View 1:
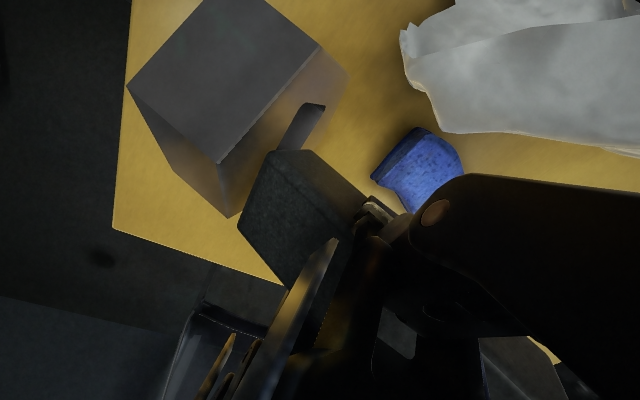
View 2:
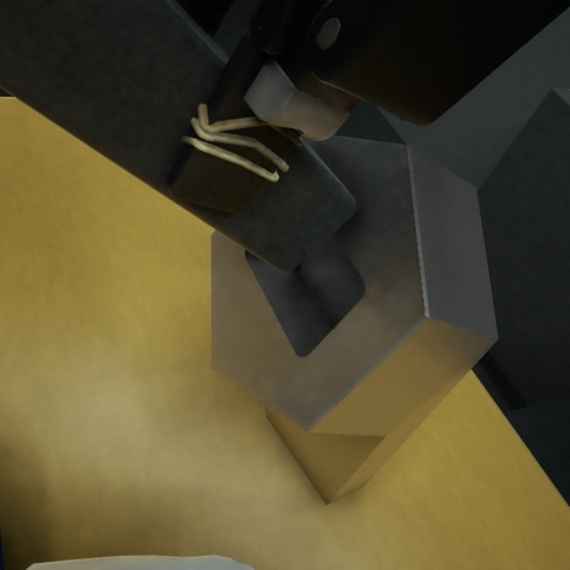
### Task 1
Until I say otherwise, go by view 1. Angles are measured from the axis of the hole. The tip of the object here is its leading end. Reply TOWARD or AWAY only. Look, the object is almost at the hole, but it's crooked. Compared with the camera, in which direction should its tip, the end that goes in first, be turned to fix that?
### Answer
TOWARD
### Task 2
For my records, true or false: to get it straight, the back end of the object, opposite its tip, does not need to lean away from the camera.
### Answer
False
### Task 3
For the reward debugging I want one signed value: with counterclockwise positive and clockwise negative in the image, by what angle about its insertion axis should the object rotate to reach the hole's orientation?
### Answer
-2.3°
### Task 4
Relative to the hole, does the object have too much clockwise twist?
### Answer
No.
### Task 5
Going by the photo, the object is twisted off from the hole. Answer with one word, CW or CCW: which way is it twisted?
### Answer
CCW
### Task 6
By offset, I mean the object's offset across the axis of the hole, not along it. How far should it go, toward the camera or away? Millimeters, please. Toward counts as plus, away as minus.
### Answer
-3.0 mm
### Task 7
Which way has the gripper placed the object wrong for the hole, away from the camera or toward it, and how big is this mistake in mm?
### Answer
Toward the camera, 3.0 mm.
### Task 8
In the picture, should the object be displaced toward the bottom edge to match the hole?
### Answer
No
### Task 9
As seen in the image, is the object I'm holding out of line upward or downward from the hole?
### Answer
downward
